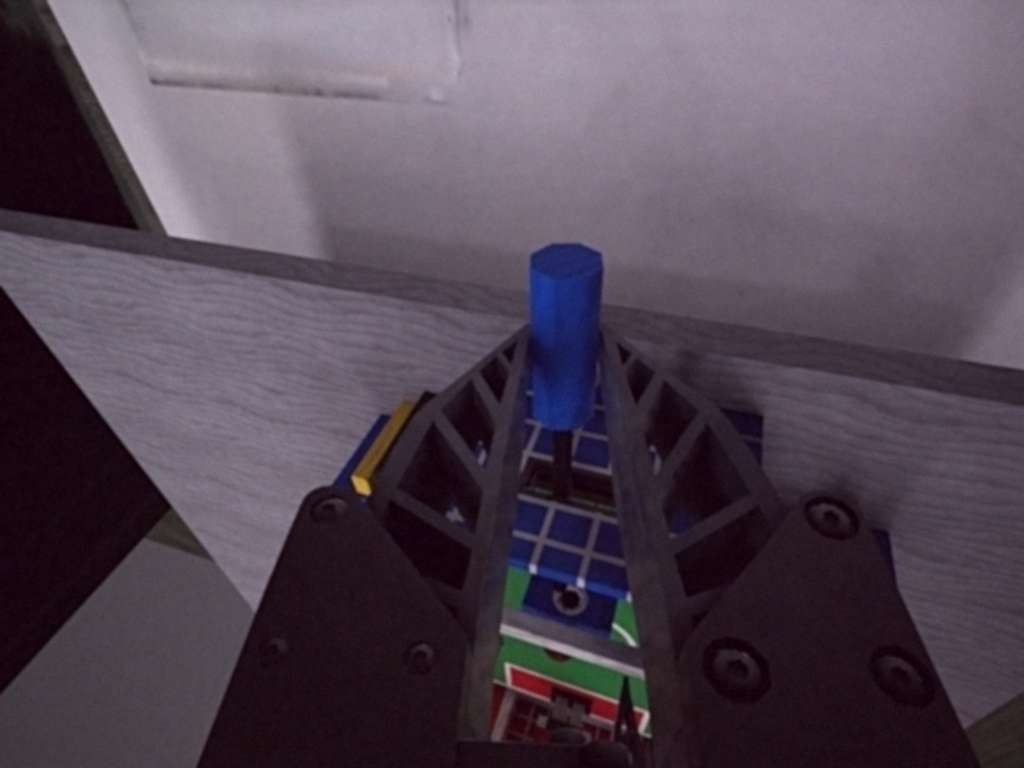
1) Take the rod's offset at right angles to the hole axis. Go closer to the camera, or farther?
Farther.

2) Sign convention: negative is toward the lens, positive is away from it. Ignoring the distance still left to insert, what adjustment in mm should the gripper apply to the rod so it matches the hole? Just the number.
2

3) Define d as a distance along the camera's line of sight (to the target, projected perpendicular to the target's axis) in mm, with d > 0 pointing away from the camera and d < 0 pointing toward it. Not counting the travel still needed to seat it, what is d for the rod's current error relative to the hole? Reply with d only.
-2

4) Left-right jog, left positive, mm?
-4 mm

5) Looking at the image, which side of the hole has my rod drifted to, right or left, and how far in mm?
Left, 4 mm
